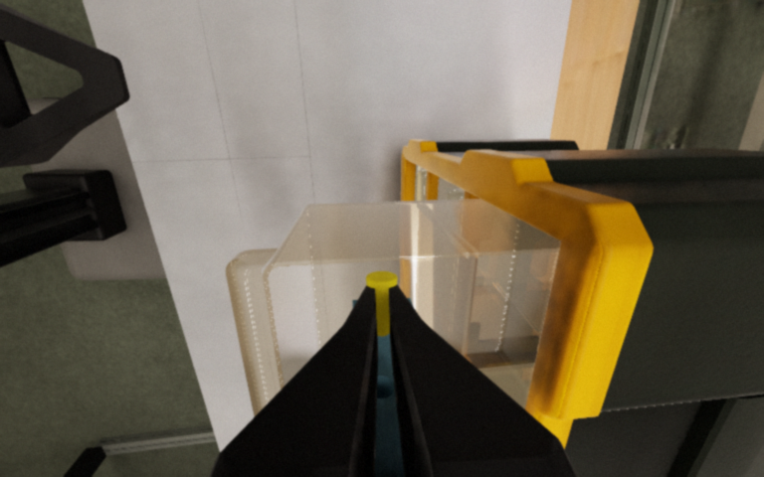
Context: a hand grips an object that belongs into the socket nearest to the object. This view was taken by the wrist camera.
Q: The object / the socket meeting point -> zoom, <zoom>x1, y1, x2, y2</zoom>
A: <zoom>260, 220, 450, 410</zoom>
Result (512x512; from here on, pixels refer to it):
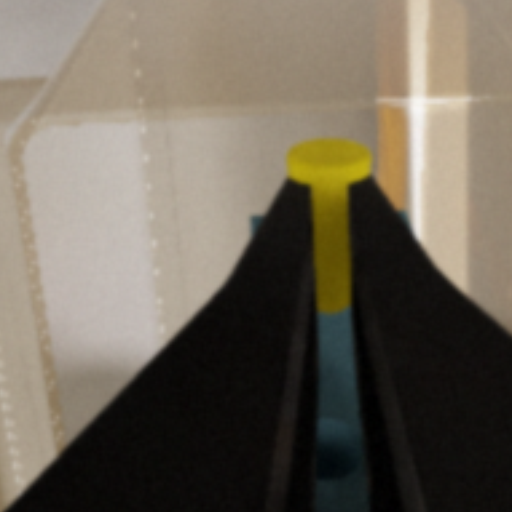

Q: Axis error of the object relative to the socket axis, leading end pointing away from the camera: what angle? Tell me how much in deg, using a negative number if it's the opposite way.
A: -6

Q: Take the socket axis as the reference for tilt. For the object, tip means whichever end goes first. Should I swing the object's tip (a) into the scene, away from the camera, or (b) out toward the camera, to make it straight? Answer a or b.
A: a

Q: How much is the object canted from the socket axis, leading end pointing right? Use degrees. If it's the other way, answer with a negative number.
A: 1

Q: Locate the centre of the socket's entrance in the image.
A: (325, 448)

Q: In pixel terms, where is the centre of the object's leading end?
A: (328, 308)

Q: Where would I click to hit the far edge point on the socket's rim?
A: (326, 418)

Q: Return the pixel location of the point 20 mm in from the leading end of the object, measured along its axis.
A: (328, 179)

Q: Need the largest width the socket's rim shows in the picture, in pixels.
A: 77 px

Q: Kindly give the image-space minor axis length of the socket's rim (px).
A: 62 px

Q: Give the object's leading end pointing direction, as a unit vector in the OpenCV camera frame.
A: [0.00, 0.97, 0.24]

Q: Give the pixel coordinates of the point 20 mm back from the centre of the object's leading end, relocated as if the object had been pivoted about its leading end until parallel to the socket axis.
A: (331, 186)

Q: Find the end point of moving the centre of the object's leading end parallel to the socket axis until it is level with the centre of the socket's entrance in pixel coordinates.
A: (325, 445)
